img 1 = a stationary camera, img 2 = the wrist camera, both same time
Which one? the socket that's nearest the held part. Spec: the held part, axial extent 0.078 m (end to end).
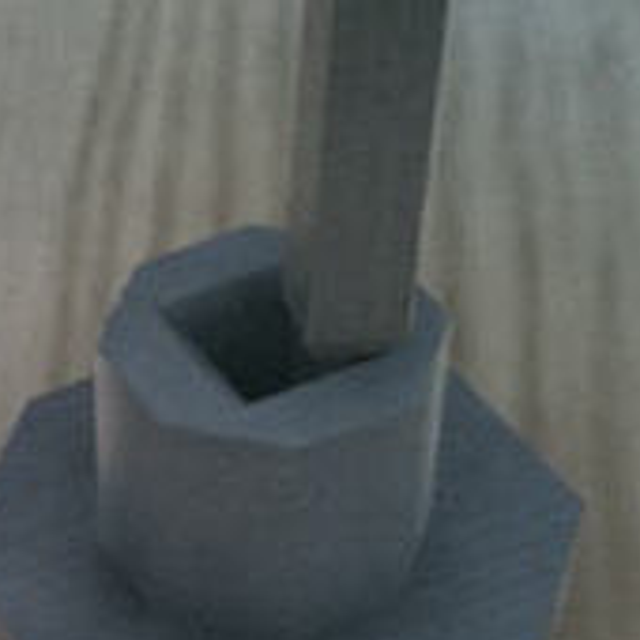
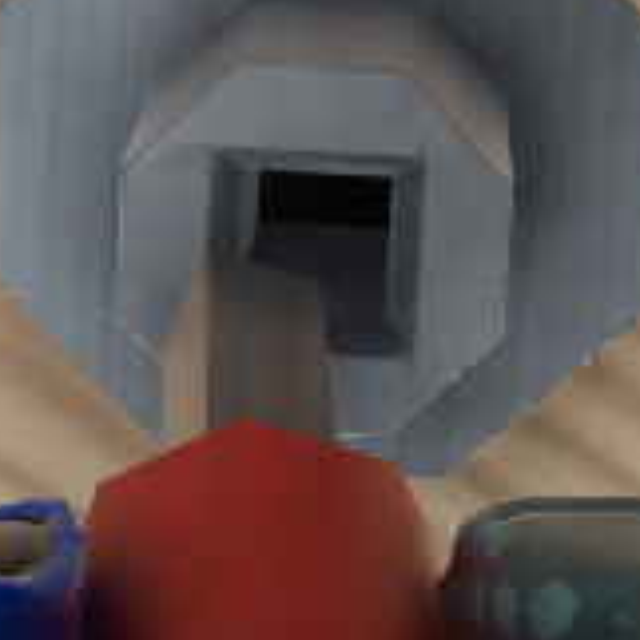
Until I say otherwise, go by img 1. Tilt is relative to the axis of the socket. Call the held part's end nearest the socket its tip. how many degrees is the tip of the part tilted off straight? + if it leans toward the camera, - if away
+7°
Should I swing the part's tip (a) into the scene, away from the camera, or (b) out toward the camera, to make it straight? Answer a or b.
a
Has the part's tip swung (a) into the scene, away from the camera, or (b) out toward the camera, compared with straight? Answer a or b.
b
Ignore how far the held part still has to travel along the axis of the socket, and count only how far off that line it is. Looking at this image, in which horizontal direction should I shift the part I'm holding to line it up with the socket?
To the left.
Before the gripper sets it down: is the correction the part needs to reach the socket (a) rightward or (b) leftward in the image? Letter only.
b
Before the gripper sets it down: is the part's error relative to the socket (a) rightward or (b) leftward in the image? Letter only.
a
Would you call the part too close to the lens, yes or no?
Yes
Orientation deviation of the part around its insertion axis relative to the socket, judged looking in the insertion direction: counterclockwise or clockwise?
clockwise
